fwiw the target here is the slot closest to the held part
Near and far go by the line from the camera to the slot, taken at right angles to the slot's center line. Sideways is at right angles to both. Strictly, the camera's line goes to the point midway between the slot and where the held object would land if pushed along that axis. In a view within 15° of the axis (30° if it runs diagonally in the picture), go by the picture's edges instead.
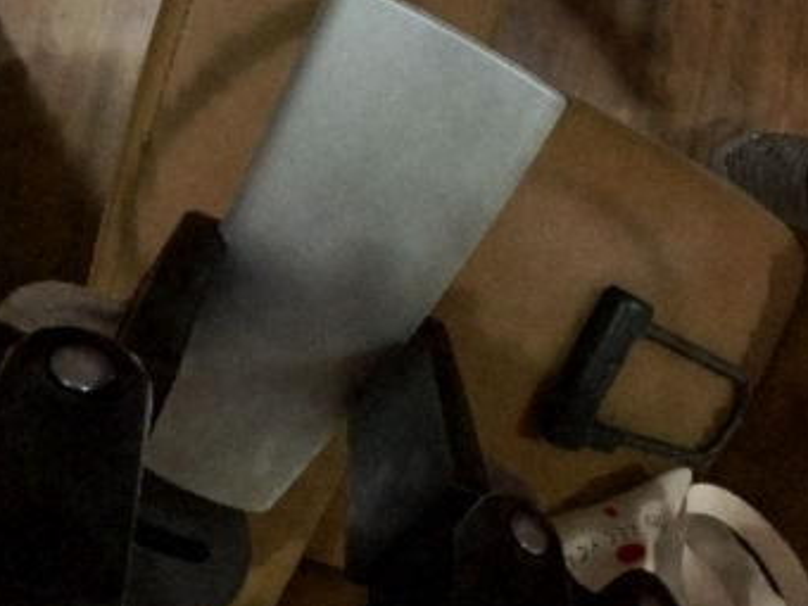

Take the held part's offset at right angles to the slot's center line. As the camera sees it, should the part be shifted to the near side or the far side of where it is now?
the near side
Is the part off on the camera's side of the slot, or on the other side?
the other side
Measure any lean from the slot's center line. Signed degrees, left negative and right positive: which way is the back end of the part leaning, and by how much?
-2°
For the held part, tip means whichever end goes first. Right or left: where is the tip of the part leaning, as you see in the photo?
right
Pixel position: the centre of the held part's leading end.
(197,475)
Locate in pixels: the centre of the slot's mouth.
(148,525)
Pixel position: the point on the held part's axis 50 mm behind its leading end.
(314,288)
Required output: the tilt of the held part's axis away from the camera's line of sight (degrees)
38°
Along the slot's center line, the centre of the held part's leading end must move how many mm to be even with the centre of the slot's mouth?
25.2 mm
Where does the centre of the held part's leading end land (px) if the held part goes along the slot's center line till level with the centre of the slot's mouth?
(159,526)
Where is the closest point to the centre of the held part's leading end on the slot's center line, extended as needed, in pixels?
(185,474)
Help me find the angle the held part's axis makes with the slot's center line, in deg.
2°
